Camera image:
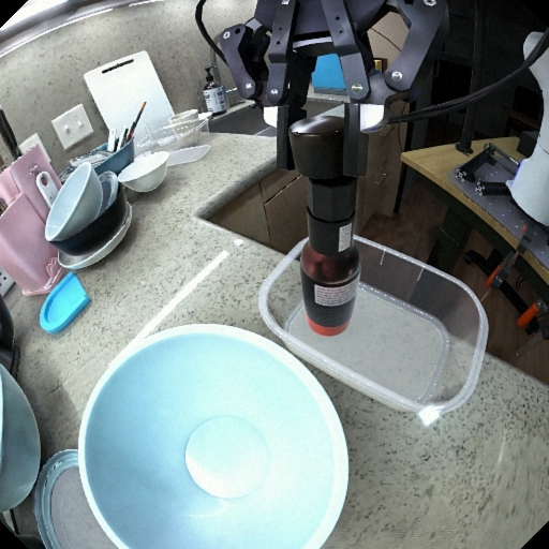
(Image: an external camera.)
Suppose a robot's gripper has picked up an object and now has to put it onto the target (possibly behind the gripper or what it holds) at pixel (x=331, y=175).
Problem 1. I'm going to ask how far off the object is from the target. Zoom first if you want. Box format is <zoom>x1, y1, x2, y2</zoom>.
<zoom>280, 100, 390, 210</zoom>
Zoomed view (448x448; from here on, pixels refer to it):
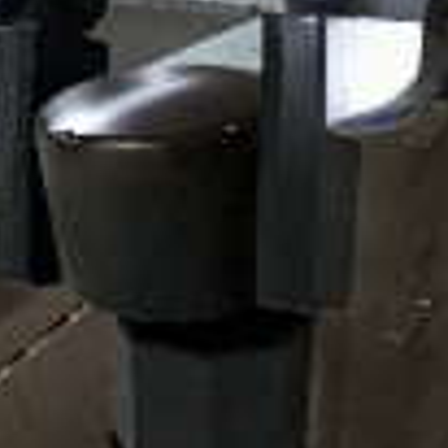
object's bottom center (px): (183, 264)
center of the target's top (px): (210, 308)
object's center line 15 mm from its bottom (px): (169, 168)
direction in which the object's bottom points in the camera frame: [0.22, 0.63, 0.75]
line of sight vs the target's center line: 62°
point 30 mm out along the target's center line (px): (206, 103)
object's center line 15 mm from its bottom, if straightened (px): (180, 167)
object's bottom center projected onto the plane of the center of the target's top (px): (183, 283)

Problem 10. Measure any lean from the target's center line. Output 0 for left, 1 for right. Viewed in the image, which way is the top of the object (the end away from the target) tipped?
0

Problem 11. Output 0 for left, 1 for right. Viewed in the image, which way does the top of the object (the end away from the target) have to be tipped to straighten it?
1

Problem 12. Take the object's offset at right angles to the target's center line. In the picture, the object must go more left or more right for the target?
More right

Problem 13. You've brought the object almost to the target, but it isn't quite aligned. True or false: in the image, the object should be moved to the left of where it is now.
False

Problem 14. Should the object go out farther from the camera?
No
